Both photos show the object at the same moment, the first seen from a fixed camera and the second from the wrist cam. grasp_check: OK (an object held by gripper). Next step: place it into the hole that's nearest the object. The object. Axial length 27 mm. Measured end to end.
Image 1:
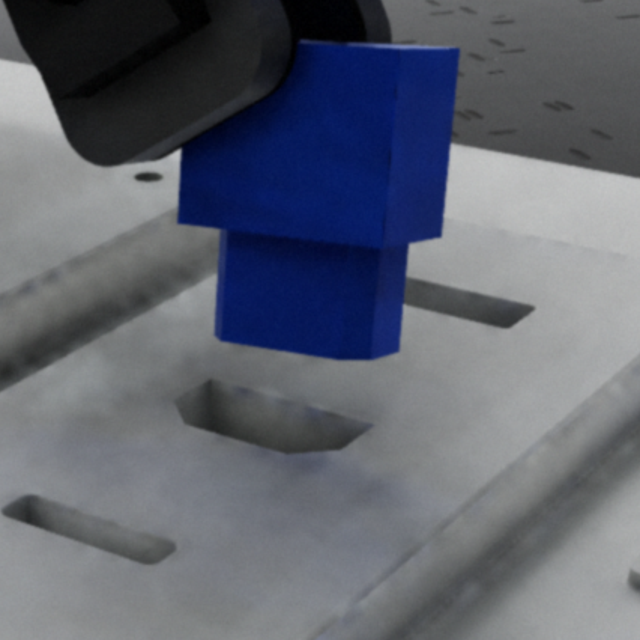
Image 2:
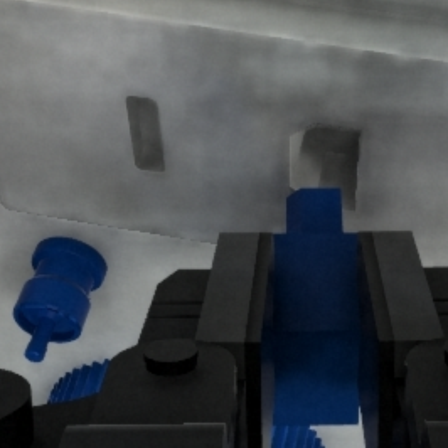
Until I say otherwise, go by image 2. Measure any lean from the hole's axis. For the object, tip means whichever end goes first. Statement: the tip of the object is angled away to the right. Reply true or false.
false

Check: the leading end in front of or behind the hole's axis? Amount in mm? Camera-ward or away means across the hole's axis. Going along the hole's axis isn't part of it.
Behind, 3.6 mm

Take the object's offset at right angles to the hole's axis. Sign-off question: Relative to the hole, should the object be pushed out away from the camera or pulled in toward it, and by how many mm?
In toward the camera, 3.6 mm

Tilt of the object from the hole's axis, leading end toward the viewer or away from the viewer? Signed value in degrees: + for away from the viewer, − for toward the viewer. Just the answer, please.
+6.6
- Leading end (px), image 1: (300, 345)
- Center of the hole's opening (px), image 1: (264, 418)
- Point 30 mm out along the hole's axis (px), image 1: (275, 105)
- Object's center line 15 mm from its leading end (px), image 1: (312, 179)
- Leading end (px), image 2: (312, 227)
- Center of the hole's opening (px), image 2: (324, 167)
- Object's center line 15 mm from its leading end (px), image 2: (314, 309)
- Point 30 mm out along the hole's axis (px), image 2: (282, 339)
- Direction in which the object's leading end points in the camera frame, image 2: [-0.02, -0.70, 0.72]
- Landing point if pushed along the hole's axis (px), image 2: (323, 183)
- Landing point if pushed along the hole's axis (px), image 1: (296, 427)

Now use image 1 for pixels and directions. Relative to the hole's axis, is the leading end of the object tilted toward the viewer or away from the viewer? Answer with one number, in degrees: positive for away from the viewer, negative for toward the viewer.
-12.7

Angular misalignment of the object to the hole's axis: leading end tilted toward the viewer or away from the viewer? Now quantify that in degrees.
Toward, 12.7°
